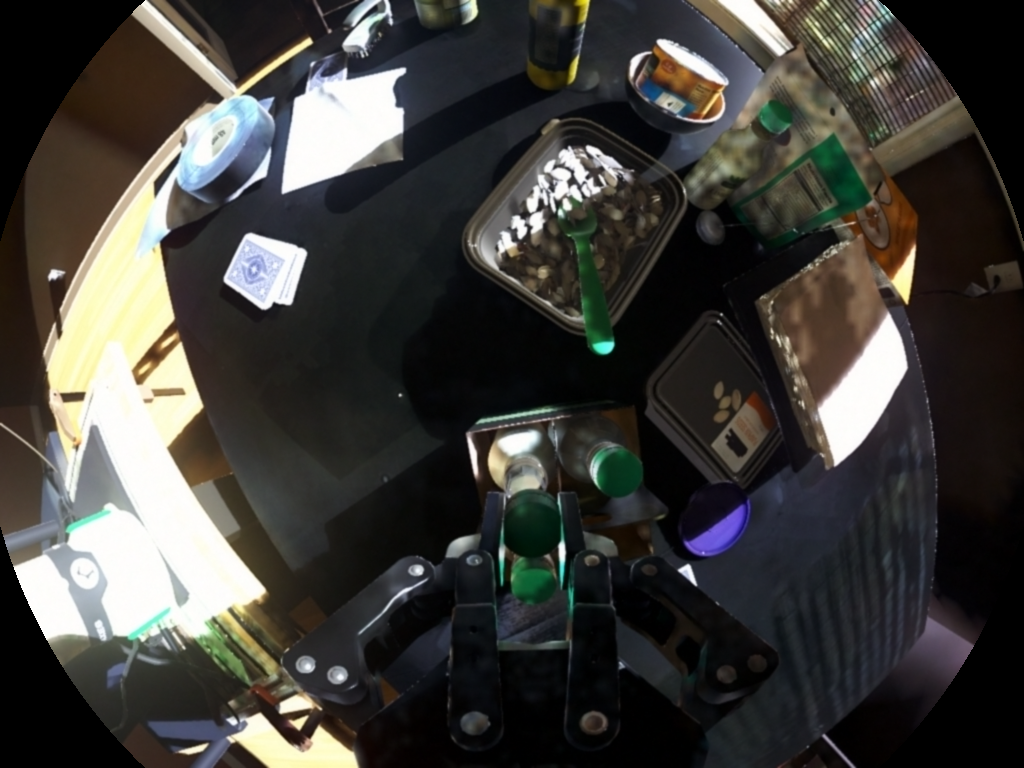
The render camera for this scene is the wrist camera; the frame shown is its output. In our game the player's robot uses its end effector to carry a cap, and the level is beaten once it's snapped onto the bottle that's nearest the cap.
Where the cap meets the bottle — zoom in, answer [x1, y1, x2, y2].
[460, 460, 590, 590]
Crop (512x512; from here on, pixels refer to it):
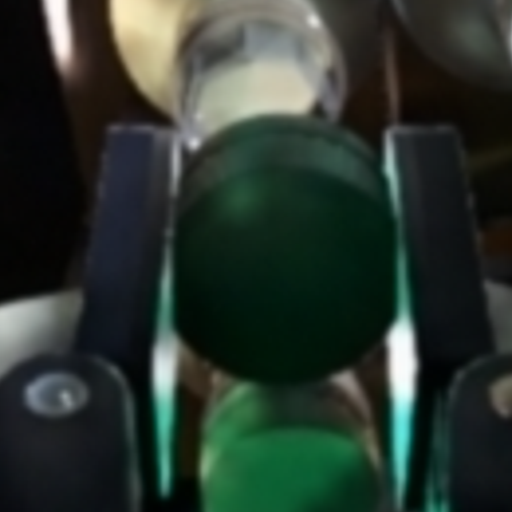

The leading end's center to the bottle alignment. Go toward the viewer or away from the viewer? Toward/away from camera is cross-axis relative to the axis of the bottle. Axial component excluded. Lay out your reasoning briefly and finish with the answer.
Leading end at (281, 215), bottle at (259, 123)
Gap along the axis ≈ 28.8 mm
Pushed straight on, it lands at (273, 135)
Its miss has a component of 12.7 px away from the viewer
Scale that way ≈ 7.24 px/mm
Offset = 12.7 / 7.24 = 1.8 mm
=> Toward

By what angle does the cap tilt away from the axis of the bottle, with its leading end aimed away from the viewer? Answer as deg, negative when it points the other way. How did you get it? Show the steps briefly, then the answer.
If it were straight, the cap would be seen about 22° from end-on
It's seen about 24° from end-on
Its back end leans 24 - 22 = 2° away from the viewer, so its leading end points toward the viewer
=> -2

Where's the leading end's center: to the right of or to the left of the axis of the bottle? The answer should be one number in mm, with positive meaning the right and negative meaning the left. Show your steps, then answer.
Leading end at (281, 215), bottle at (259, 123)
Gap along the axis ≈ 28.8 mm
Pushed straight on, it lands at (273, 135)
Its miss has a component of 12.3 px to the right
Scale that way ≈ 7.74 px/mm
Offset = 12.3 / 7.74 = 1.6 mm
=> 1.6

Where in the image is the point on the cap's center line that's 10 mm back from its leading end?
(282, 254)

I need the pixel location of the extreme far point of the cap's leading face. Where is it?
(290, 313)

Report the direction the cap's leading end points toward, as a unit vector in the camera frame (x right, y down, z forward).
[0.04, -0.06, 1.00]

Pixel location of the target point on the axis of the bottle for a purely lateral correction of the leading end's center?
(266, 202)

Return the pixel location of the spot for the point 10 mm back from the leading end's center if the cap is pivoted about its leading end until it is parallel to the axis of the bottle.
(285, 250)

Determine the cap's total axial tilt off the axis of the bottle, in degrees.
3 degrees
